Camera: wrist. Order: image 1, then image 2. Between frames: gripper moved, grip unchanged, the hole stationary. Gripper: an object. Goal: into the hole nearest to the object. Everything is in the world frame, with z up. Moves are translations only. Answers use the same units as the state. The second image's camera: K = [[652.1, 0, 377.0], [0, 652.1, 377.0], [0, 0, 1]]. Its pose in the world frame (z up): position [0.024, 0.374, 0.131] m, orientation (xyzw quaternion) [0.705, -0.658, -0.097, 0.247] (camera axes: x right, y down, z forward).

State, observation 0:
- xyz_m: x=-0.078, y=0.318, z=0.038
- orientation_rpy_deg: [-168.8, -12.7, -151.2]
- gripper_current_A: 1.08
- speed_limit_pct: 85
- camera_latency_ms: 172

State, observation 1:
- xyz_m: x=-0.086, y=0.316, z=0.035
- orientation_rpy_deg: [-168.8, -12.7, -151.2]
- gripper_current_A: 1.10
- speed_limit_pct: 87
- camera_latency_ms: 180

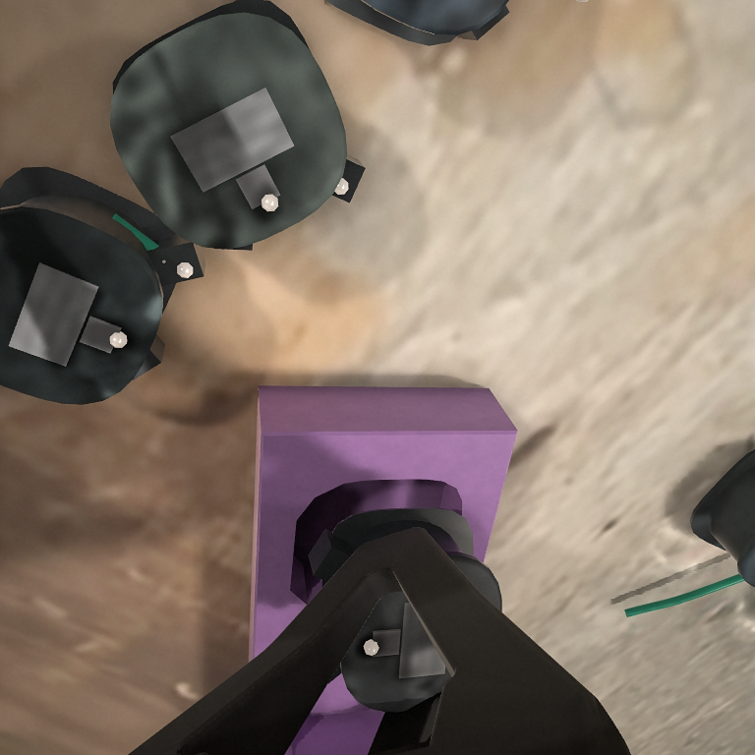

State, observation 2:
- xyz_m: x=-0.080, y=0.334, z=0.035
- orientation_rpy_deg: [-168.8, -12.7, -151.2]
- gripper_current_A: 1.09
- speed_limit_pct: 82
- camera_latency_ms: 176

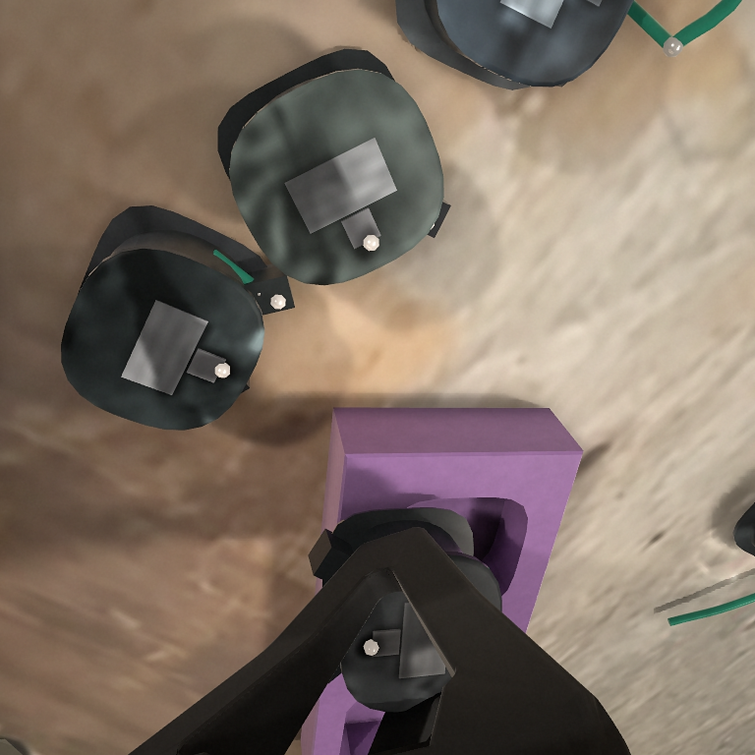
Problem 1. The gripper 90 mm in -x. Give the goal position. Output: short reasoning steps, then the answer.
Now at x=-0.080, y=0.334, z=0.035
Move by x=-0.090, y=0.000, z=0.000
x: -0.080 - 0.090 = -0.170
y: 0.334 + 0.000 = 0.334
z: 0.035 + 0.000 = 0.035
Final answer: x=-0.170, y=0.334, z=0.035
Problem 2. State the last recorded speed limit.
82%
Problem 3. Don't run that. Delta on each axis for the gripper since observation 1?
x=0.006, y=0.018, z=0.000
